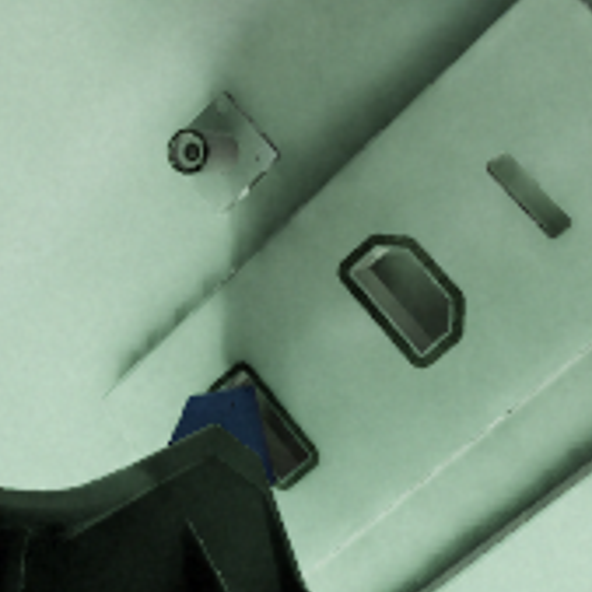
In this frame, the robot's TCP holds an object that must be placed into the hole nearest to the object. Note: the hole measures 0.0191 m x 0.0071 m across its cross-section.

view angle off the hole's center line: 25°
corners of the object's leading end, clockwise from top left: [220, 388], [254, 383], [275, 482], [242, 486]
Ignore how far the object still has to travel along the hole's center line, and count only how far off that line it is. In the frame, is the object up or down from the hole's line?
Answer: It's down from the line in the frame.
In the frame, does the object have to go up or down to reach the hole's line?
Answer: It has to go up in the frame.
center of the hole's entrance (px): [261, 425]
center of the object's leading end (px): [248, 435]
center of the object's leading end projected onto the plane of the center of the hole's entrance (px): [250, 433]
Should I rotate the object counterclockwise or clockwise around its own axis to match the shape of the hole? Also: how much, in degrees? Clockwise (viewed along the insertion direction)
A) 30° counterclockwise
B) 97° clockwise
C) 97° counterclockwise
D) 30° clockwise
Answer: A
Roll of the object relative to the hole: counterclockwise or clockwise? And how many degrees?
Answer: 30° clockwise
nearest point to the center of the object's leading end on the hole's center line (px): [258, 427]
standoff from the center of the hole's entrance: 1.3 mm
